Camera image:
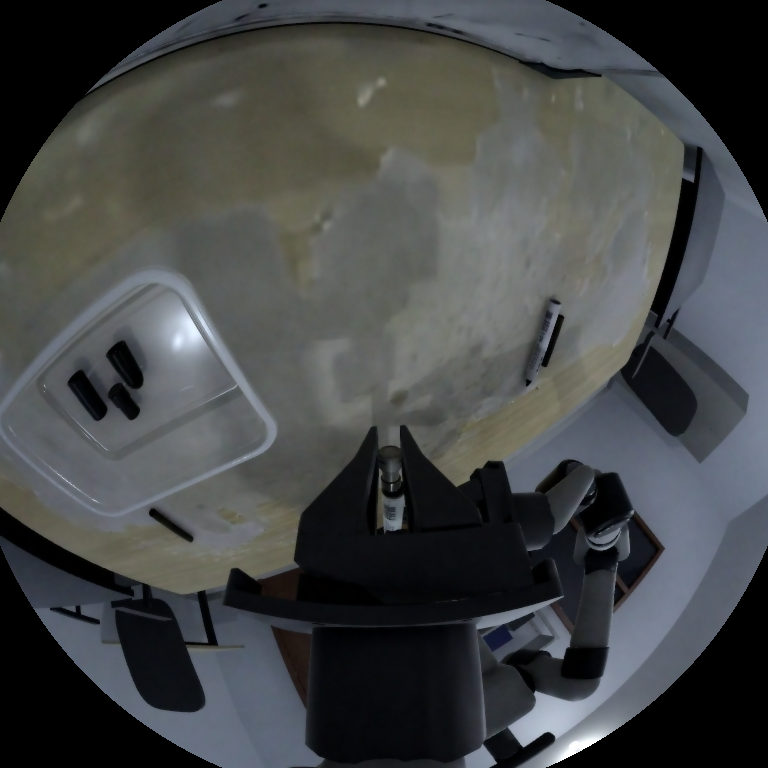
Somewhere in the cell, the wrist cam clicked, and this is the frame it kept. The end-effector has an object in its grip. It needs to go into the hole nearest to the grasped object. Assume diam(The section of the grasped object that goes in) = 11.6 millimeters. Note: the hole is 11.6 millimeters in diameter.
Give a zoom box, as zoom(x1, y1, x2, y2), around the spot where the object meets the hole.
zoom(340, 410, 440, 510)
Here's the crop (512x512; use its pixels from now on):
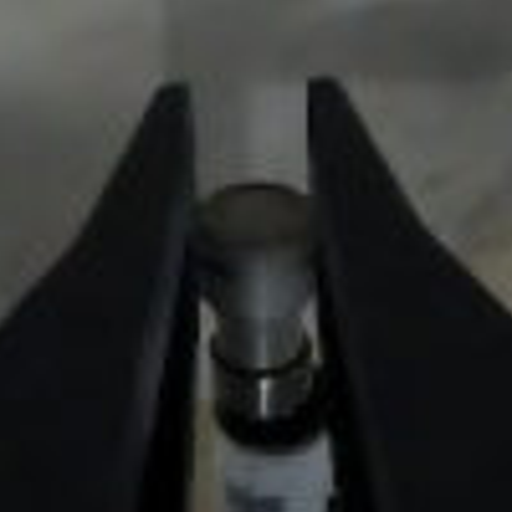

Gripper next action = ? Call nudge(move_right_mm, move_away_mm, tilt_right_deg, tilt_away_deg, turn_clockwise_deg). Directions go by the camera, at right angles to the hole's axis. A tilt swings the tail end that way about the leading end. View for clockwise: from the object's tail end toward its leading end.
nudge(1.5, 0.4, 2, -21, 0)
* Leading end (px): [261, 385]
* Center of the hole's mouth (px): [274, 400]
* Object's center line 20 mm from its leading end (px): [257, 245]
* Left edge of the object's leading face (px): [210, 385]
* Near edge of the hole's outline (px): [273, 446]
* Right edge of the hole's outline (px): [326, 400]
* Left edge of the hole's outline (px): [222, 400]
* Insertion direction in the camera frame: [0.02, 0.74, 0.67]
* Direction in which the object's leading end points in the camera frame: [0.03, 0.93, 0.36]
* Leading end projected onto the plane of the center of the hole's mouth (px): [261, 403]
